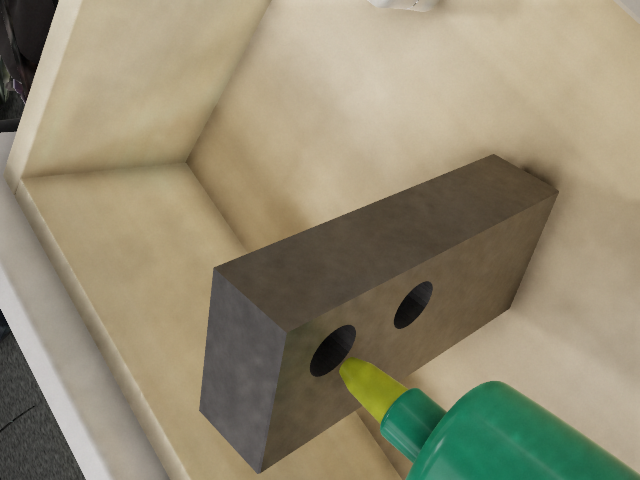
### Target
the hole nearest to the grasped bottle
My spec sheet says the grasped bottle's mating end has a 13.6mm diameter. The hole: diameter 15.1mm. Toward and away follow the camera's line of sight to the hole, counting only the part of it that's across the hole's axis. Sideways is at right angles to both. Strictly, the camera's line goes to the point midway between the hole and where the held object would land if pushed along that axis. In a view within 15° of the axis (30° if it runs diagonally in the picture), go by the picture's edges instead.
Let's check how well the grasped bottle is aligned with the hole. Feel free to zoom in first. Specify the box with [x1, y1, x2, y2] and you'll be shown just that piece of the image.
[280, 240, 520, 480]
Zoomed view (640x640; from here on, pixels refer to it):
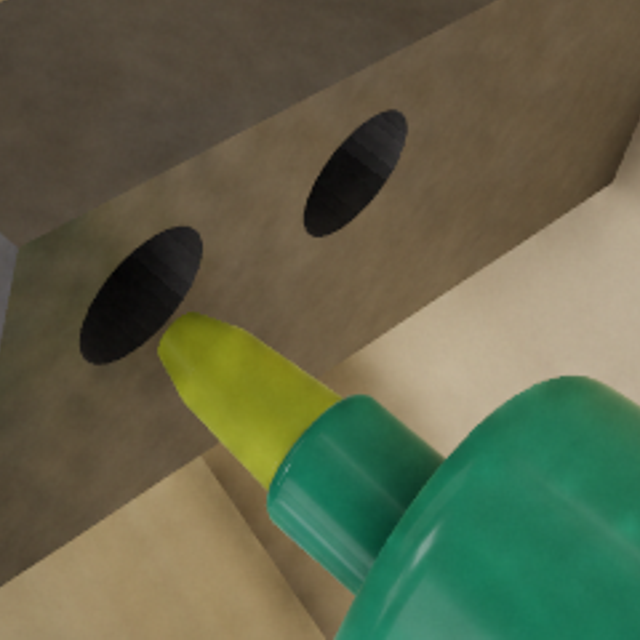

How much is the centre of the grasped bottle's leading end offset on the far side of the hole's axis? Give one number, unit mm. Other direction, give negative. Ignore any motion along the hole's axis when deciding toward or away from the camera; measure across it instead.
5.1

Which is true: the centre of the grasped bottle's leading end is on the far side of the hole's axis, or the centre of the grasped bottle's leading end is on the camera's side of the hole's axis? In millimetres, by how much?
Far side, 5.1 mm

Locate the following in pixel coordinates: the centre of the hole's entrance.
(142, 295)

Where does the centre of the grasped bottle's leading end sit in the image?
(175, 332)

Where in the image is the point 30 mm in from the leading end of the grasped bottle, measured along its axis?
(435, 556)

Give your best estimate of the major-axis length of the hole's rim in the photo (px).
170 px

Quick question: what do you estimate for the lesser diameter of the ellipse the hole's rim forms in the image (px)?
73 px

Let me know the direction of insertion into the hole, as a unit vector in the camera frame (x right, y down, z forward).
[-0.68, -0.52, 0.52]

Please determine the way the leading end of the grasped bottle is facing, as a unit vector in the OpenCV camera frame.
[-0.69, -0.53, 0.49]

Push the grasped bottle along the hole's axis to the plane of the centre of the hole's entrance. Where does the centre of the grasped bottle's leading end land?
(156, 316)

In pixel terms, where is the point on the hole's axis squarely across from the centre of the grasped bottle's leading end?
(161, 312)

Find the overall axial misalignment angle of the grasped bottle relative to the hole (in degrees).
2.6 degrees

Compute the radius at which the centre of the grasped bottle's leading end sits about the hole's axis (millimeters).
5.1 mm
